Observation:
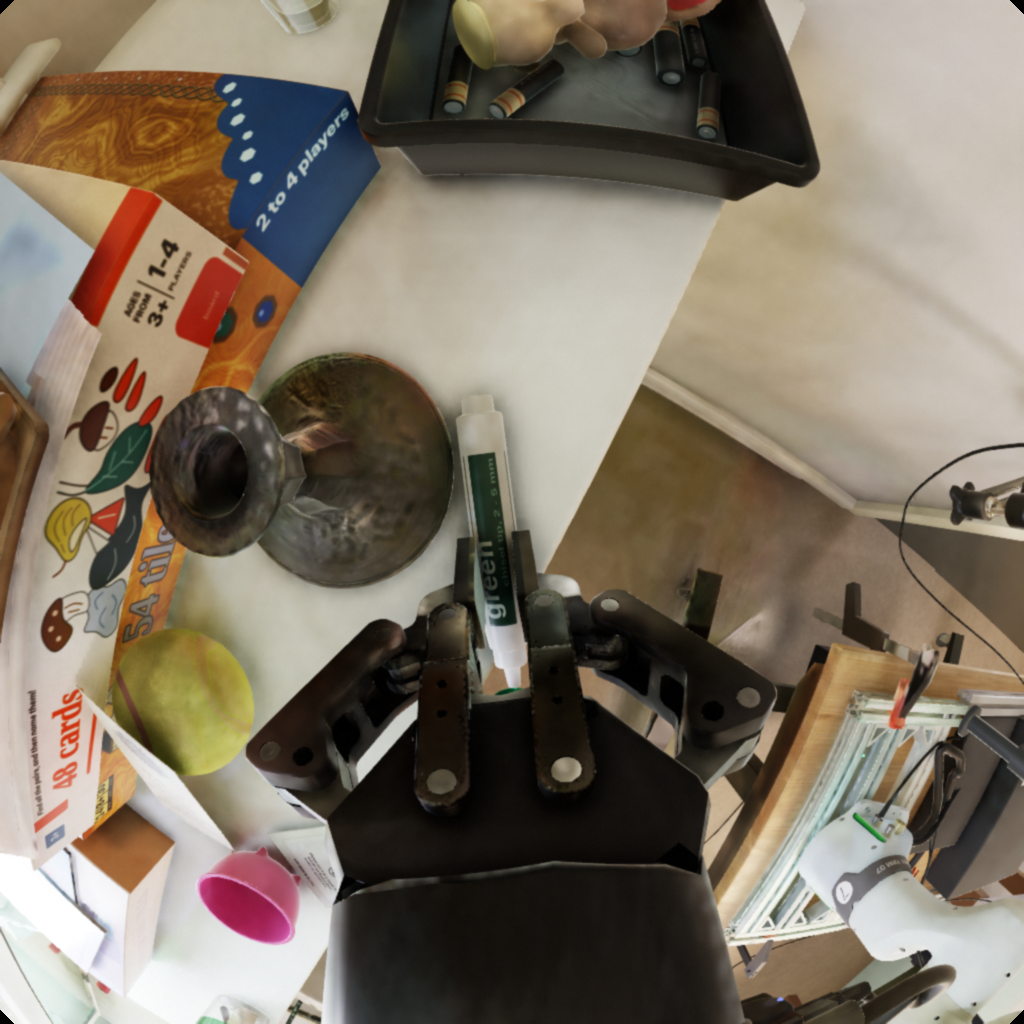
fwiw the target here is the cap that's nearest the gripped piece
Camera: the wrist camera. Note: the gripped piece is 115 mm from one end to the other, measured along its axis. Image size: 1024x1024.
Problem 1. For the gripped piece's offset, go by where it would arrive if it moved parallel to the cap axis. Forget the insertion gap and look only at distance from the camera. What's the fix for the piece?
Move it toward the camera.

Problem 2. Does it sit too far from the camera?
Yes.

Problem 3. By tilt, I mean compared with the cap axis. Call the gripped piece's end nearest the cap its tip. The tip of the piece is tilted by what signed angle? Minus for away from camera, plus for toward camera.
-1.5°

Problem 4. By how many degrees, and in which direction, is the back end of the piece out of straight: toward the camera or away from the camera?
1.5°, toward the camera

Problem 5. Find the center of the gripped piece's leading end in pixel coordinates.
[515, 689]

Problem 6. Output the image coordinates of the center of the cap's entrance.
[511, 695]

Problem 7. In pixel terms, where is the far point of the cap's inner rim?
[510, 688]

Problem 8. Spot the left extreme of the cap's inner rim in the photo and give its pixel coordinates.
[494, 697]

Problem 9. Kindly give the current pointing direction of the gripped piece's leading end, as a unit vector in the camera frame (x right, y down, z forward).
[0.12, 0.99, 0.11]
